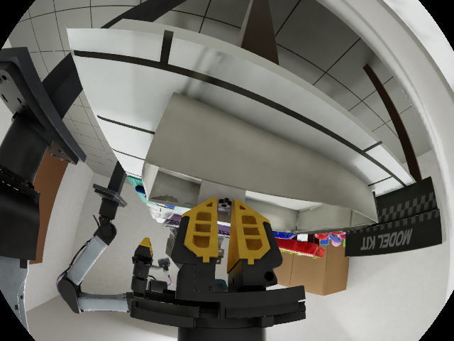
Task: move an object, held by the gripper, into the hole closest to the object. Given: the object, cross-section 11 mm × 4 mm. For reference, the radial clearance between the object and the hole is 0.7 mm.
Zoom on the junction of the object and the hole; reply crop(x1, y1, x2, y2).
crop(180, 150, 280, 250)
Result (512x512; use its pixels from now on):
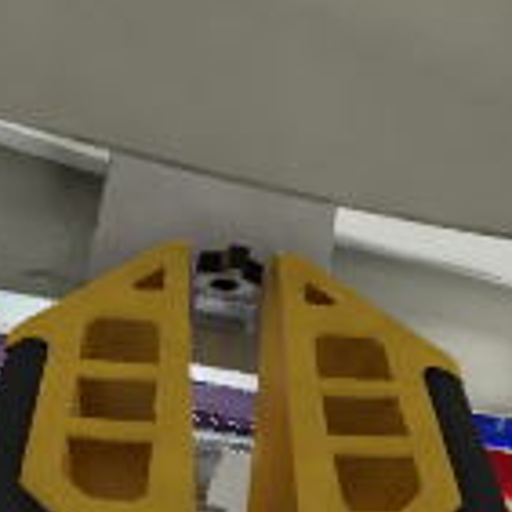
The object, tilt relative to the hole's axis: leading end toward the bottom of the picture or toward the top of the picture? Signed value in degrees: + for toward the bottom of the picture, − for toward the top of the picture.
1
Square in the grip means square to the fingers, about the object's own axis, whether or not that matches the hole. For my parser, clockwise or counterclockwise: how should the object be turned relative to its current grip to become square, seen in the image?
counterclockwise
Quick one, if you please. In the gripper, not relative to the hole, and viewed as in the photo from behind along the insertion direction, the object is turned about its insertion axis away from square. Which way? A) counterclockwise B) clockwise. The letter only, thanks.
B
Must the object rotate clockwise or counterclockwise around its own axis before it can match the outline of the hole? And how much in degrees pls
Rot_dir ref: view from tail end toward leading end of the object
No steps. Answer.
Counterclockwise, 1°
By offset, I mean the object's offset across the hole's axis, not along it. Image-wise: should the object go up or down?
Down
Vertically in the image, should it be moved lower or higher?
Lower
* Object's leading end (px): (215, 288)
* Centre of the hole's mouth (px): (226, 314)
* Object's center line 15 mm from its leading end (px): (229, 269)
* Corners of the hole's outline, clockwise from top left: (196, 294), (259, 306), (255, 333), (192, 321)
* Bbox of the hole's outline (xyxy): [192, 294, 259, 333]
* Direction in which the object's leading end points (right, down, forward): [-0.18, 0.40, 0.90]
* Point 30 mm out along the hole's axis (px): (255, 282)
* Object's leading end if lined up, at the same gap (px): (233, 306)
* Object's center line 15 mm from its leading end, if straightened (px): (228, 270)
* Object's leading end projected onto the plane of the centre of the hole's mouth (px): (208, 297)
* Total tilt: 1°
